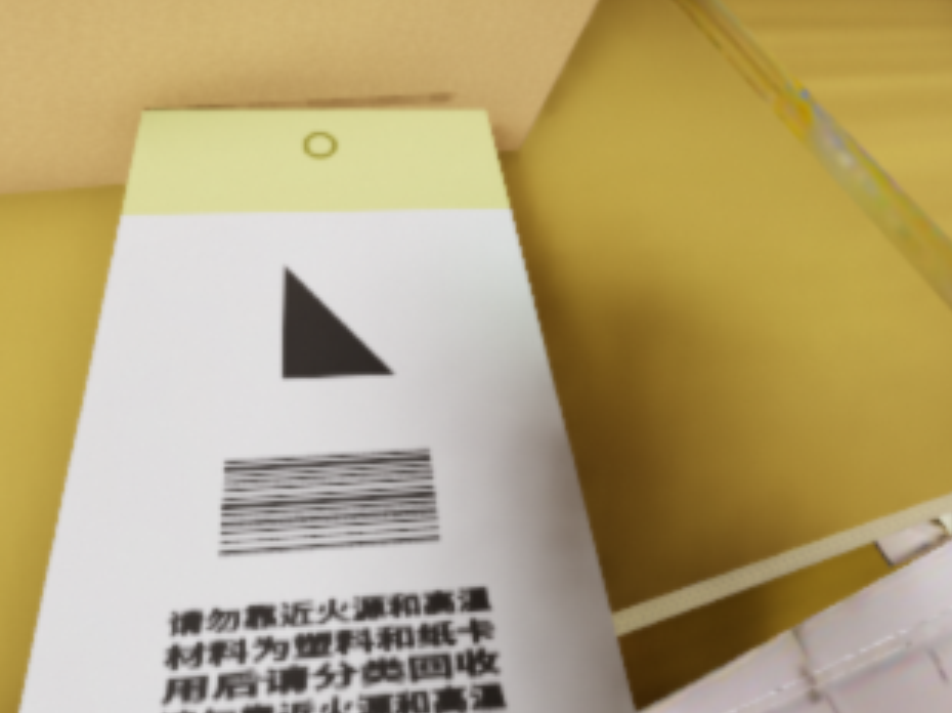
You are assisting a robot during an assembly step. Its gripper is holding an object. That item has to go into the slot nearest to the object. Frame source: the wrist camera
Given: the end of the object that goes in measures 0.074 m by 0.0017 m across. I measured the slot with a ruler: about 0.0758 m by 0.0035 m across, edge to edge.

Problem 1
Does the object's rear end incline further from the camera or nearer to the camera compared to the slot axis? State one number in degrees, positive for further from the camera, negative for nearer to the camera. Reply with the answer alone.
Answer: -3

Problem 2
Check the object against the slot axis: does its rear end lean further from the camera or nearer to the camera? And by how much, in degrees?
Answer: 3 degrees nearer

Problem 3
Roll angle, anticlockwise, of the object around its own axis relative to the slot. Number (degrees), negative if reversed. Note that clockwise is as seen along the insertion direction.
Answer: 9

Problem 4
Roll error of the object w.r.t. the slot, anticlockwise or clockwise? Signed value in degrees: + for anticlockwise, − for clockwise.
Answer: 9

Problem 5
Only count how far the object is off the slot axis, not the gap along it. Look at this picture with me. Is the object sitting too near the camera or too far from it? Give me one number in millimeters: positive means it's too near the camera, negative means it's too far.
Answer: +9.2 mm

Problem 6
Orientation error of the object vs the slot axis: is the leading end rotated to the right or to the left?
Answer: right

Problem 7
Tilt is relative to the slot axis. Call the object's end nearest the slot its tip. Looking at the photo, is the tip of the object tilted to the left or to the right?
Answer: To the right.

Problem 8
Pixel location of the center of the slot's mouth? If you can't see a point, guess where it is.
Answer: (311, 104)

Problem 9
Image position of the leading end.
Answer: (318, 111)

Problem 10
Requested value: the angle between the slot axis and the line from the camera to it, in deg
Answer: 50

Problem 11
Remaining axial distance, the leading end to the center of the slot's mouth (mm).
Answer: 10.0 mm

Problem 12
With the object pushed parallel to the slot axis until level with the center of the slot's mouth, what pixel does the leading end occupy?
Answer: (308, 78)
